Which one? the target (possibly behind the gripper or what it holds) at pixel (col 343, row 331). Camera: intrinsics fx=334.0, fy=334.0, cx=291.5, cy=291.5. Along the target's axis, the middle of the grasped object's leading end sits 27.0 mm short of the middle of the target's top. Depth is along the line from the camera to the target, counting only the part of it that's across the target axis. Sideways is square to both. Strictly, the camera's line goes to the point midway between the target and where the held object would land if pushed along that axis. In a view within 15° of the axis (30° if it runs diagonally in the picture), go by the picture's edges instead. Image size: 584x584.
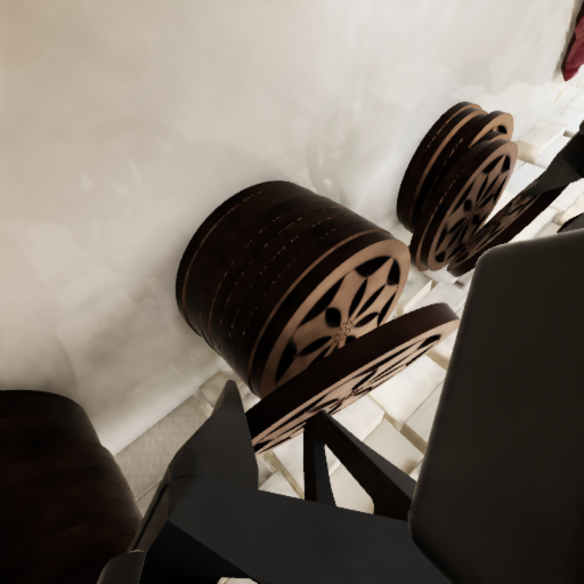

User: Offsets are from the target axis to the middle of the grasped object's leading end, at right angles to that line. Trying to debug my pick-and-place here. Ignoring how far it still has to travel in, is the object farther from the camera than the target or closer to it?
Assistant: Closer

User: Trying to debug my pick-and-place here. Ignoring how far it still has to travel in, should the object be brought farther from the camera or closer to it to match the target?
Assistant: Farther

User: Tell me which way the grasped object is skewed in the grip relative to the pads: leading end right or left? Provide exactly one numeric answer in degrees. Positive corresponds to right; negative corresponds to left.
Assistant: -36

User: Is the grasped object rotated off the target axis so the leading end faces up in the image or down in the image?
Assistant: Up
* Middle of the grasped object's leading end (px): (336, 381)
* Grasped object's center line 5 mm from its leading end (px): (341, 389)
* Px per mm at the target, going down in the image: 1.5
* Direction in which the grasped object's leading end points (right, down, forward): [-0.48, -0.77, 0.41]
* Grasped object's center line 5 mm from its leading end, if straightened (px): (343, 387)
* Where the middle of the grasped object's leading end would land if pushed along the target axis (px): (302, 348)
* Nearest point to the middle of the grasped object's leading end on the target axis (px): (375, 358)
